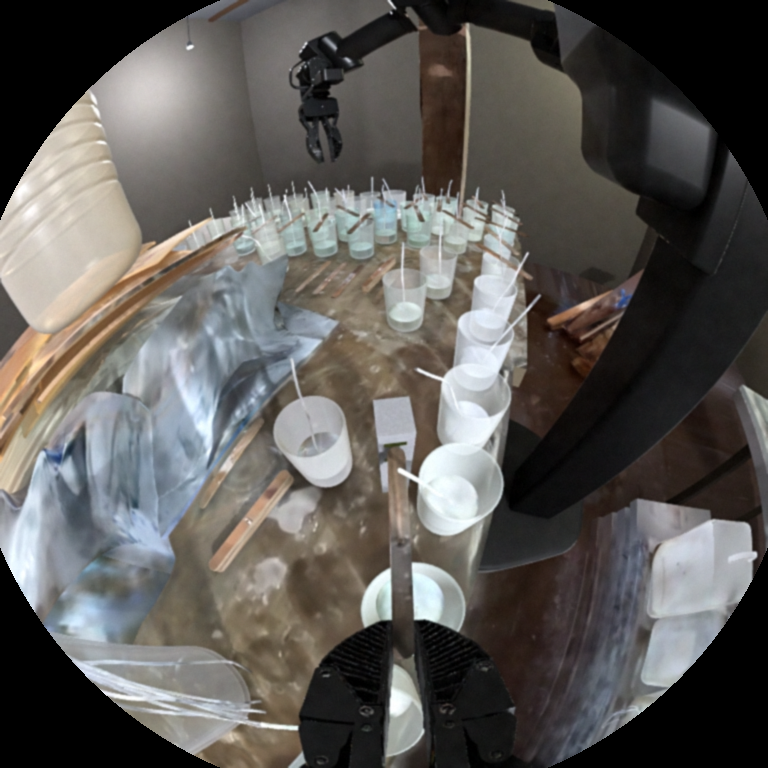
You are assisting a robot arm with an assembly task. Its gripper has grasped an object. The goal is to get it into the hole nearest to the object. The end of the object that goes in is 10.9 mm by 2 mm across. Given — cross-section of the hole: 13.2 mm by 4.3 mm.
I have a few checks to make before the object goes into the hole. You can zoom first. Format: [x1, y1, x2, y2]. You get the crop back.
[360, 420, 460, 520]
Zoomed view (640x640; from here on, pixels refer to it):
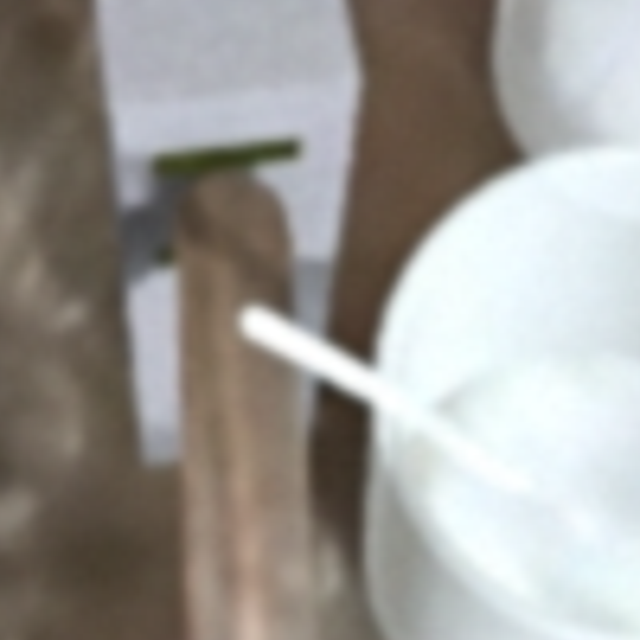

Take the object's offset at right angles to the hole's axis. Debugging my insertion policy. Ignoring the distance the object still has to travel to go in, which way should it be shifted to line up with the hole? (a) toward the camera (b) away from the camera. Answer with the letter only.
a

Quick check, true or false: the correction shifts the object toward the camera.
True

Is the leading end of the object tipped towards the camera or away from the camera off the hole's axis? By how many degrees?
Away, 3.6°

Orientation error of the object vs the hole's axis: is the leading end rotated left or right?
Right

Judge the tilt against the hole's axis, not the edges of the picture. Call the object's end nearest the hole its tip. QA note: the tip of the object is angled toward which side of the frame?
Right
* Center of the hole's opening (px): [227, 157]
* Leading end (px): [229, 175]
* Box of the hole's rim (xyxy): [158, 138, 296, 174]
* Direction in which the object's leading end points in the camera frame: [-0.02, -0.73, 0.68]
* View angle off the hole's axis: 62.6°
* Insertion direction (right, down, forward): [-0.11, -0.76, 0.64]

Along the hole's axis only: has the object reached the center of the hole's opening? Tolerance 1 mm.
Yes
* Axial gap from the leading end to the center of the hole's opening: 0.7 mm
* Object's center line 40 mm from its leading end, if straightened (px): [287, 571]
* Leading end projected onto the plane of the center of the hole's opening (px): [228, 169]
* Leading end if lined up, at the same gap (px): [228, 163]
